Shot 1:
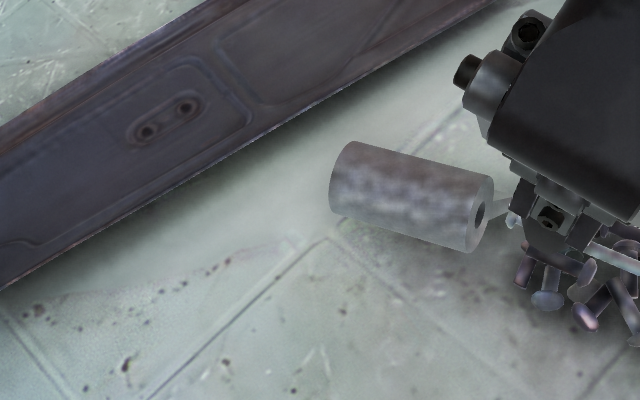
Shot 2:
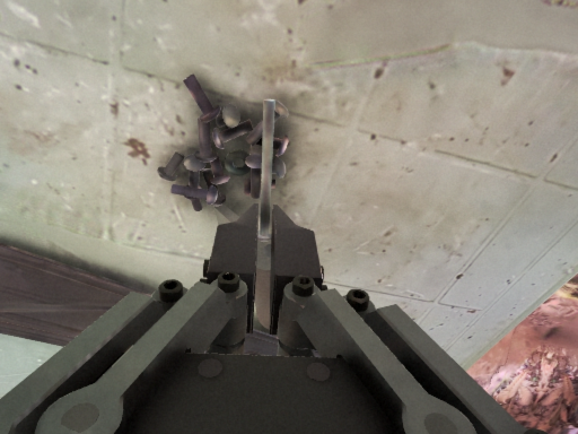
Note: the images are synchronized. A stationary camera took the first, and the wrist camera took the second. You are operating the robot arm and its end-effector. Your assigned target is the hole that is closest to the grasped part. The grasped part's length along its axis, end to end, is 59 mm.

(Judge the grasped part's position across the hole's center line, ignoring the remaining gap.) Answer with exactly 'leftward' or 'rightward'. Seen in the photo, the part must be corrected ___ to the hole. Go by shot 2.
rightward

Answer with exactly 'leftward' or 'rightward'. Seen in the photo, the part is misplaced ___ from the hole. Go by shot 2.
leftward

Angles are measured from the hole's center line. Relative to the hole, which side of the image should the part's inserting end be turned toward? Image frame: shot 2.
Right

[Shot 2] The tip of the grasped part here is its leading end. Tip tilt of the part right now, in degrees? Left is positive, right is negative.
+8°
